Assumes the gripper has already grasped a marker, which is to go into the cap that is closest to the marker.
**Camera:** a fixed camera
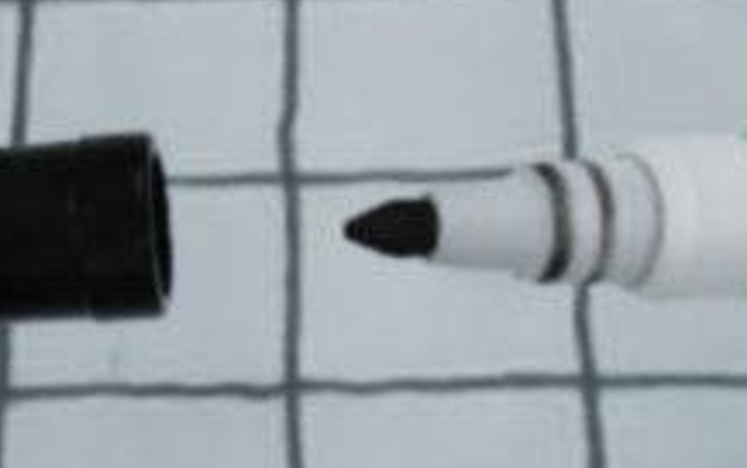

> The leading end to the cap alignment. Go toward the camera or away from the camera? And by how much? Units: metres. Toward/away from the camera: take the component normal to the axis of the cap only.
Hard to tell from this view: probably between 0.0140 m toward and 0.0020 m toward. I'd look again from closer, or from another side.

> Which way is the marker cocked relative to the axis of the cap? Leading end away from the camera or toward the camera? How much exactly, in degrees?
22° toward

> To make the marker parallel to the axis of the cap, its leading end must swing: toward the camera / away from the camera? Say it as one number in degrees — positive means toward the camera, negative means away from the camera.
-22

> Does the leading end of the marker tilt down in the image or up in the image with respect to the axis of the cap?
up

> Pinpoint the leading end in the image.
x=345, y=230

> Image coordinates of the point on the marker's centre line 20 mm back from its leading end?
x=542, y=223

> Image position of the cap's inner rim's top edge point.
x=156, y=150

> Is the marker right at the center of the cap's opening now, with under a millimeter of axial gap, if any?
no

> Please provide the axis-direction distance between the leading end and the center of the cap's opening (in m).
0.0158

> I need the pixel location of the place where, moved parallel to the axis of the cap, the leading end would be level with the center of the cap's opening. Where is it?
x=171, y=242

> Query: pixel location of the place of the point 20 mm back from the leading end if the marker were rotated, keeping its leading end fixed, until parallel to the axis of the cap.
x=568, y=215
